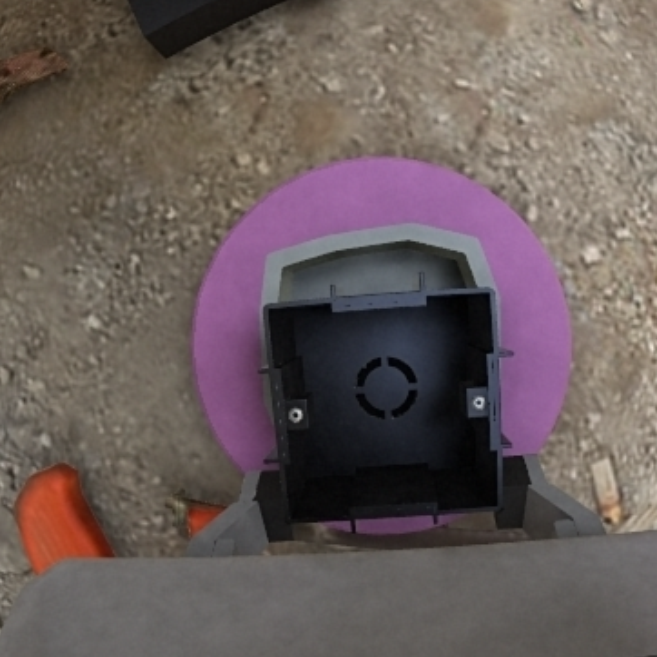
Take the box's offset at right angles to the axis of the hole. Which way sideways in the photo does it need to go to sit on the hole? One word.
left
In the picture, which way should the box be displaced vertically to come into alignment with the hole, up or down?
Up
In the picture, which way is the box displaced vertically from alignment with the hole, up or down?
Down
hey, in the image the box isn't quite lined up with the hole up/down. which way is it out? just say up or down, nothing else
down
